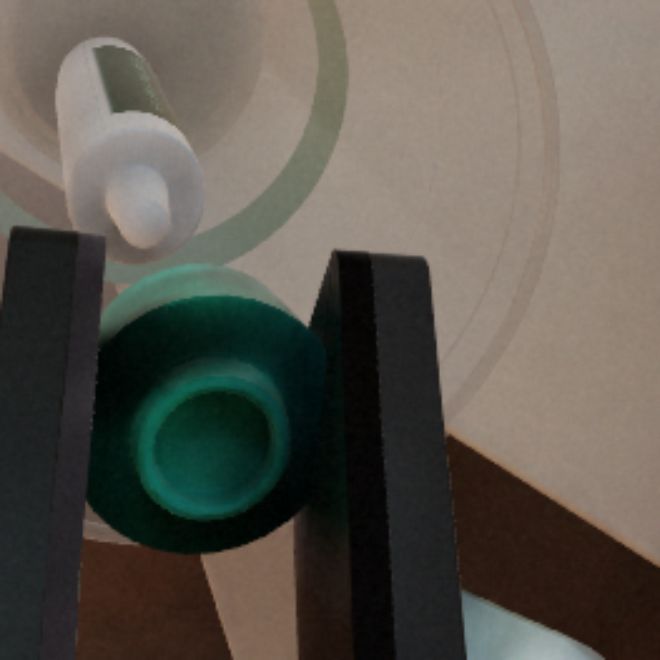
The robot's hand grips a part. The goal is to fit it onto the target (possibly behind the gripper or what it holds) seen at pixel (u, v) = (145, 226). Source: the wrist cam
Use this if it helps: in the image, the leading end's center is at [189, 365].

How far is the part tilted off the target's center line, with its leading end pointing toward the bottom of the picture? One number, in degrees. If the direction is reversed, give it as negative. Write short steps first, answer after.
Leading end at [189, 365]
20 mm back along its center line: [206, 424]
If it were straight, that would be at [217, 457]
The difference has a component of 33.3 px toward the top of the picture
At about 13.81 px/mm, that's 33.3 / 13.81 = 2.4 mm
Its back end leans asin(2.4 / 20) = 7° that way, so its leading end points toward the bottom of the picture
=> 7

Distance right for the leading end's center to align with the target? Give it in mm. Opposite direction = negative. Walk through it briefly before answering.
Leading end at [189, 365], target at [145, 226]
Gap along the axis ≈ 62.4 mm
Pushed straight on, it lands at [136, 195]
Its miss has a component of 9.7 px left
Scale that way ≈ 8.4 px/mm
Offset = 9.7 / 8.4 = 1.2 mm
=> 1.2

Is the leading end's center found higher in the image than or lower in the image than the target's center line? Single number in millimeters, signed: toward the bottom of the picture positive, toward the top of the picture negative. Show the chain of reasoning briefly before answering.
Leading end at [189, 365], target at [145, 226]
Gap along the axis ≈ 62.4 mm
Pushed straight on, it lands at [136, 195]
Its miss has a component of 31.4 px toward the top of the picture
Scale that way ≈ 8.28 px/mm
Offset = 31.4 / 8.28 = 3.8 mm
=> -3.8

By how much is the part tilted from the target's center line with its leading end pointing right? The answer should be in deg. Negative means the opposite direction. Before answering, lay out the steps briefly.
Leading end at [189, 365]
20 mm back along its center line: [206, 424]
If it were straight, that would be at [217, 457]
The difference has a component of 10.3 px left
At about 14.04 px/mm, that's 10.3 / 14.04 = 0.7 mm
Its back end leans asin(0.7 / 20) = 2° that way, so its leading end points right
=> 2

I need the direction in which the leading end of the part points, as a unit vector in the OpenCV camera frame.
[-0.11, 0.06, 0.99]

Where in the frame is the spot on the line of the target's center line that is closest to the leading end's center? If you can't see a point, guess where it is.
[203, 410]

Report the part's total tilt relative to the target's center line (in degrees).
7°
